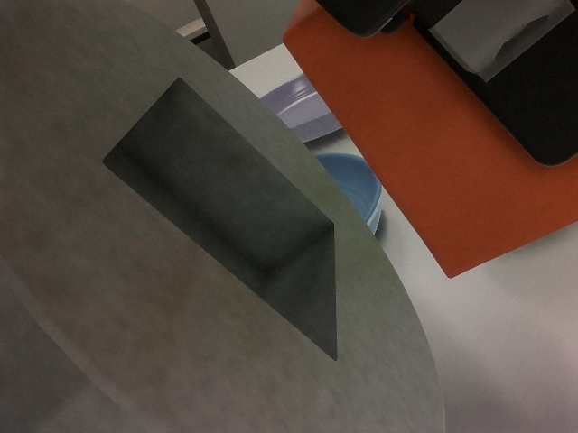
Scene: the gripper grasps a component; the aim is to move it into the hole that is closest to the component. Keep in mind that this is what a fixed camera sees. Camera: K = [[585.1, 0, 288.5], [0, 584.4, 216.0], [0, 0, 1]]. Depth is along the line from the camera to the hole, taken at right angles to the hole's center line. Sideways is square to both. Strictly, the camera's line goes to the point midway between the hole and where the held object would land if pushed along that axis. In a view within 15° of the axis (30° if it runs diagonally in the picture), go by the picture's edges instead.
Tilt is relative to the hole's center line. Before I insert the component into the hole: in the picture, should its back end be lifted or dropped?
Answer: Lifted

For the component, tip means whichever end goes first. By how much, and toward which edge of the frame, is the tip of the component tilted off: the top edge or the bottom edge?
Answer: 10.3° toward the top edge

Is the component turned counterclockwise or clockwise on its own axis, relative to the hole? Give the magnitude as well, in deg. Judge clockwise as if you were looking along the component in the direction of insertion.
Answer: Counterclockwise, 0.6°

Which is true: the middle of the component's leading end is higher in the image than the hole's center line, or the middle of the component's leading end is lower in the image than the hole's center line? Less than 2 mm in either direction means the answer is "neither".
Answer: Lower

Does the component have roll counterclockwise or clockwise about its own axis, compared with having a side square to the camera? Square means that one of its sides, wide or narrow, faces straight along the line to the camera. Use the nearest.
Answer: Counterclockwise
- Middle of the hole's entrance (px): [247, 200]
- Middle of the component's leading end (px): [372, 113]
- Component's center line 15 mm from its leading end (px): [429, 78]
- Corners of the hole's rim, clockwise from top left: [179, 76], [334, 223], [337, 363], [100, 162]
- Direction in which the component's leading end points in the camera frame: [-0.80, 0.45, 0.39]
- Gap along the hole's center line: 38.4 mm
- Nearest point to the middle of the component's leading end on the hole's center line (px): [359, 99]
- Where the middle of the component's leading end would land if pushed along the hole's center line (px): [260, 212]
